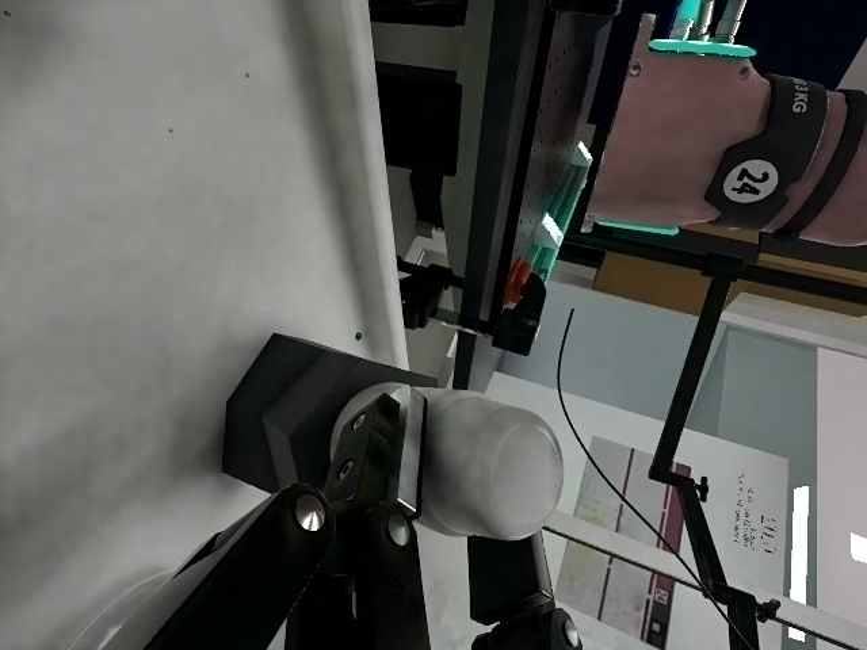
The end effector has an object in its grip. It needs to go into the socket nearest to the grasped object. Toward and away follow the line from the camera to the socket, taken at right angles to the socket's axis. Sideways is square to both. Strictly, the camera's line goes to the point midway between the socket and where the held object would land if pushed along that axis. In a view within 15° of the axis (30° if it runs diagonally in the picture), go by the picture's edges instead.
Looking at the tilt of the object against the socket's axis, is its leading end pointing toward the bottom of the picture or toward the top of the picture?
Down
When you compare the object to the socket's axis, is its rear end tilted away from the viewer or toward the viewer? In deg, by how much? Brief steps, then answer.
If it were straight, the object would be seen about 34° from end-on
It's seen about 28° from end-on
Its rear end leans 34 - 28 = 6° toward the viewer, so its leading end points away from the viewer
Answer: Toward, 6°
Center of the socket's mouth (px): (380, 450)
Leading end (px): (388, 444)
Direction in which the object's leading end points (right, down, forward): [-0.54, 0.12, 0.83]
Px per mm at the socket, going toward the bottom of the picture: 2.8
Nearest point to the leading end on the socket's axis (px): (385, 452)
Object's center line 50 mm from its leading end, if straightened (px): (479, 492)
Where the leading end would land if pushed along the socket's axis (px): (383, 441)
